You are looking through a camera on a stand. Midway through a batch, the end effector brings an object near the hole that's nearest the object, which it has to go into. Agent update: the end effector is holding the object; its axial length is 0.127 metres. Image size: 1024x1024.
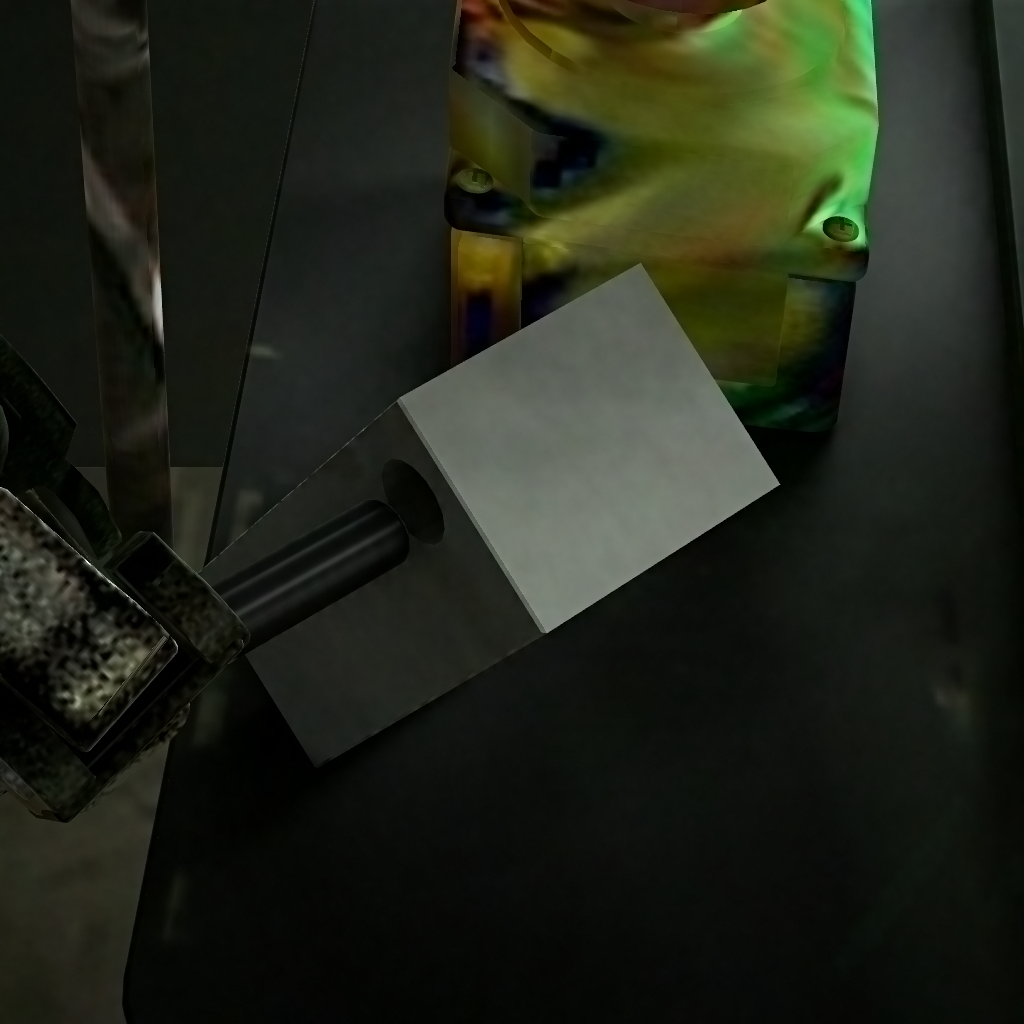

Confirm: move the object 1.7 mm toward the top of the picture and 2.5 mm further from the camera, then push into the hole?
No. That move goes the wrong way. Move the object 1.7 mm toward the top of the picture and 2.5 mm nearer to the camera. Then slide it straight in.
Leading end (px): x=391, y=527
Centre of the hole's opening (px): x=412, y=501
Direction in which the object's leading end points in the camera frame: [0.74, -0.43, 0.52]
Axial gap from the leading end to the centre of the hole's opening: 3.9 mm
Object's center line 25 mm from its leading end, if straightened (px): x=257, y=606
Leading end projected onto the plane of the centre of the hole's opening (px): x=411, y=515
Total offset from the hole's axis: 3.0 mm
